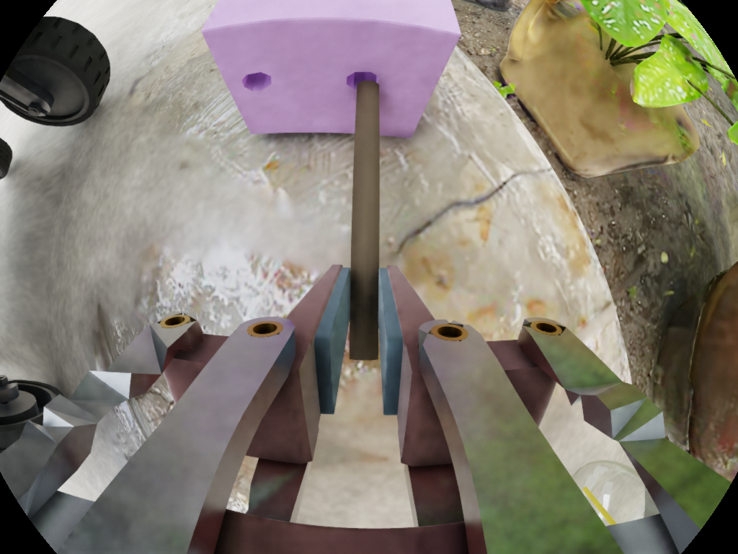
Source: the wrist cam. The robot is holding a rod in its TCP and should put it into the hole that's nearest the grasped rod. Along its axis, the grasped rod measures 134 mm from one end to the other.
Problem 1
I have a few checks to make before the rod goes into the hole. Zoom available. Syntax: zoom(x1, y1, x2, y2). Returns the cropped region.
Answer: zoom(310, 40, 420, 150)
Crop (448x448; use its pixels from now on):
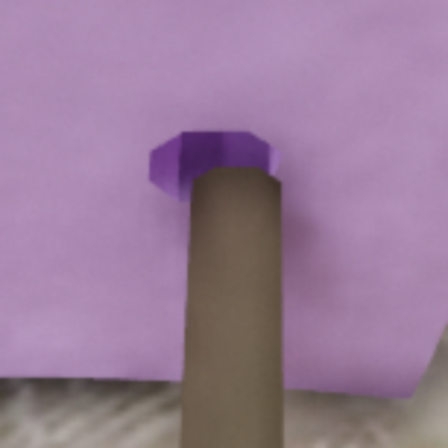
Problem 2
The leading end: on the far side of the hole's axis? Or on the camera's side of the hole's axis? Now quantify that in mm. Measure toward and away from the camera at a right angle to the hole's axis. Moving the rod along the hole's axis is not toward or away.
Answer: far side, 1.9 mm
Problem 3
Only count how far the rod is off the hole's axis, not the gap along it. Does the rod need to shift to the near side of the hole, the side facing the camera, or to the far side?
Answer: near
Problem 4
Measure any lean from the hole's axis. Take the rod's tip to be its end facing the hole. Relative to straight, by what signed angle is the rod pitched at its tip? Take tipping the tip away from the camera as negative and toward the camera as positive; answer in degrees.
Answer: -5°
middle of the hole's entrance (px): (214,167)
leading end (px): (235,191)
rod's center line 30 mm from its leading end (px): (232,360)
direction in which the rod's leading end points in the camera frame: [0.01, -0.99, 0.15]
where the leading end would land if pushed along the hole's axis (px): (236,176)
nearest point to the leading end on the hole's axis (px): (214,181)
